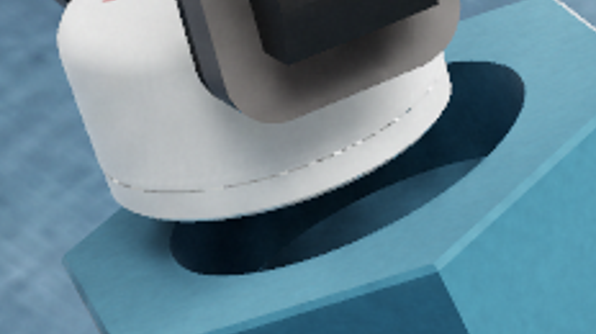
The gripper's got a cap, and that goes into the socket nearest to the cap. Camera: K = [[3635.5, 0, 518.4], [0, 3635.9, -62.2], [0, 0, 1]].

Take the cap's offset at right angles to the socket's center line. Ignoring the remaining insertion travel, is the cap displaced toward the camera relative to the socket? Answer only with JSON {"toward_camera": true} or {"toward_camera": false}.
{"toward_camera": false}

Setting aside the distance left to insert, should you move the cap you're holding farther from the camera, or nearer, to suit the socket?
Nearer

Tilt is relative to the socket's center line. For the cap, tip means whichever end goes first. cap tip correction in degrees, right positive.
8

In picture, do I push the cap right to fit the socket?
Yes

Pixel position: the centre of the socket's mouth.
(346, 165)

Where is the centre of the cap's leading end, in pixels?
(281, 140)

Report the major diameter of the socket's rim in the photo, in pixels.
391

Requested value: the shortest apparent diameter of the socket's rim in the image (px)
139

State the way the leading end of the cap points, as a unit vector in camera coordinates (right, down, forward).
[0.28, 0.91, 0.32]

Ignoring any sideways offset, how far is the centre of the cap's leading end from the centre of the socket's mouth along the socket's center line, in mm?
3 mm

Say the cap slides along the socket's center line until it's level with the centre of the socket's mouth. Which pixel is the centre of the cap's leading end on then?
(295, 169)
